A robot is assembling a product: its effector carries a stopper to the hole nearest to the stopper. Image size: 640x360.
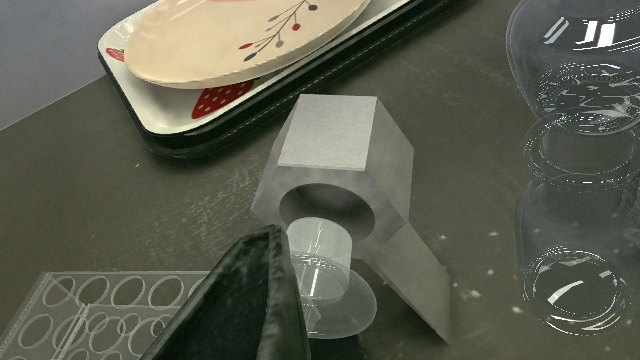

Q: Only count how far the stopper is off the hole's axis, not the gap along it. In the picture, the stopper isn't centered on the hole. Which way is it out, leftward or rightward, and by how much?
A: Leftward, 0.7 mm
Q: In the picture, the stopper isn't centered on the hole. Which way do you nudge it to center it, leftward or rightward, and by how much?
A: Rightward, 0.7 mm
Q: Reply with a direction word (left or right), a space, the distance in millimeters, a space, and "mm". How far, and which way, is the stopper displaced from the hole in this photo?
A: left 0.7 mm
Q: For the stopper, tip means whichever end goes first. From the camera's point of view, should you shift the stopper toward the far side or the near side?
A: The near side
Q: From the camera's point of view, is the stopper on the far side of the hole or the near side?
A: The far side
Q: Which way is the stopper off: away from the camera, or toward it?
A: away
